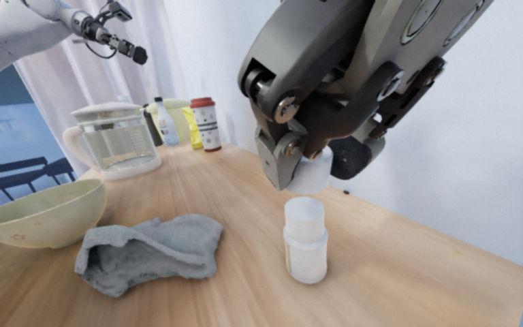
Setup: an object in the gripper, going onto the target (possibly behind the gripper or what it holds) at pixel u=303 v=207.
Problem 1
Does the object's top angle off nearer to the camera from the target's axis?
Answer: yes

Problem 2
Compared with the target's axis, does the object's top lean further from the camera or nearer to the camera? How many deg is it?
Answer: 8° nearer

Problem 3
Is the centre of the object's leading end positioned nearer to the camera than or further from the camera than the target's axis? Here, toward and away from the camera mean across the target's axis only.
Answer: nearer

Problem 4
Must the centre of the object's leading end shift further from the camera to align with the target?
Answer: yes

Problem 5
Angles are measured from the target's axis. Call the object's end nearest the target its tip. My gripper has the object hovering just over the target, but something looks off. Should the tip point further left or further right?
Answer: Further right.

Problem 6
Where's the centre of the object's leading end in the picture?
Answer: (302, 178)

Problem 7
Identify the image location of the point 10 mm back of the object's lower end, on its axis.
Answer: (303, 167)

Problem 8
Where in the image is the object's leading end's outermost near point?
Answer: (302, 194)

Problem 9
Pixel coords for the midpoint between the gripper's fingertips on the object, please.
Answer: (292, 173)

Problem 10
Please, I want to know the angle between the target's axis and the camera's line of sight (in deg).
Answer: 54

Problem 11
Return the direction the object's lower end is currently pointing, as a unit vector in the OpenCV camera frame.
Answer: [0.06, 0.87, 0.49]

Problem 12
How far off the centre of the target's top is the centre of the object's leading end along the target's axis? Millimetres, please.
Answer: 29.0 mm

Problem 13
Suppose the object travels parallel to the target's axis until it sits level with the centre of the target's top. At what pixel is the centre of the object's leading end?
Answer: (303, 210)

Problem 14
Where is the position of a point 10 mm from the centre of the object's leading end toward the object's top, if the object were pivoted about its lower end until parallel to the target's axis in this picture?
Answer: (301, 166)
